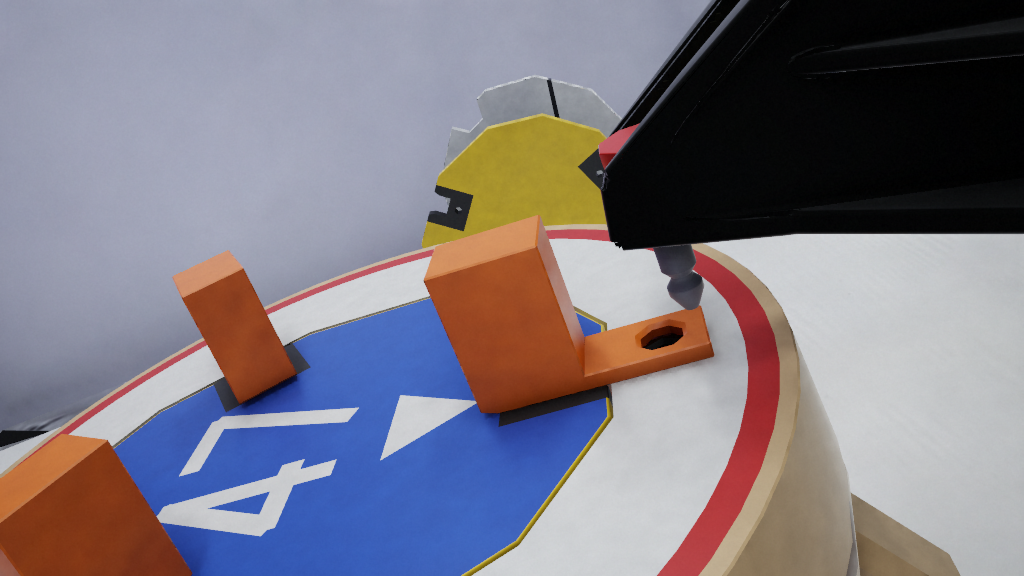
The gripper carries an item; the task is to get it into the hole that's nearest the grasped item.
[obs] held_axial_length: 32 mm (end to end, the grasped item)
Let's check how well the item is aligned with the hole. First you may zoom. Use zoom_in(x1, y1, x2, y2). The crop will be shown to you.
zoom_in(570, 150, 820, 400)
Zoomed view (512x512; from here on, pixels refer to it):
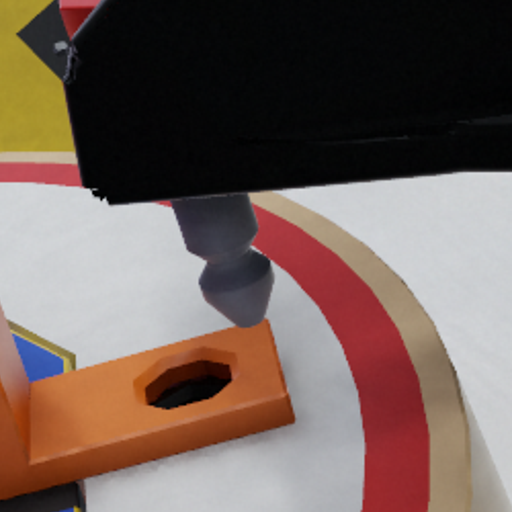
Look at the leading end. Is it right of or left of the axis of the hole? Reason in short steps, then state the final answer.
Leading end at x=251, y=322, hole at x=186, y=378
Gap along the axis ≈ 5.8 mm
Pushed straight in, it lands at x=269, y=381
Its miss has a component of 78.1 px right
Scale that way ≈ 11.99 px/mm
Offset = 78.1 / 11.99 = 6.5 mm
Answer: Right
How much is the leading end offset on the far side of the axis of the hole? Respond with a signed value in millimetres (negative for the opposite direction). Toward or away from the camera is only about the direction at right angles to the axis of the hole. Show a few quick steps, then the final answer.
Leading end at x=251, y=322, hole at x=186, y=378
Gap along the axis ≈ 5.8 mm
Pushed straight in, it lands at x=269, y=381
Its miss has a component of 26.9 px toward the camera
Scale that way ≈ 5.74 px/mm
Offset = 26.9 / 5.74 = 4.7 mm
Answer: -4.7
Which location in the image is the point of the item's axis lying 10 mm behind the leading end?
x=215, y=217
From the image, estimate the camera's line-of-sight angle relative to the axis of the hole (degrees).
62°
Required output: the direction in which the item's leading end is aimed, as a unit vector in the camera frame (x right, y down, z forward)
[0.36, 0.85, 0.39]
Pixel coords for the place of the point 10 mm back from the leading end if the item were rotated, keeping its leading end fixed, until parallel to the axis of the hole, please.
x=218, y=215
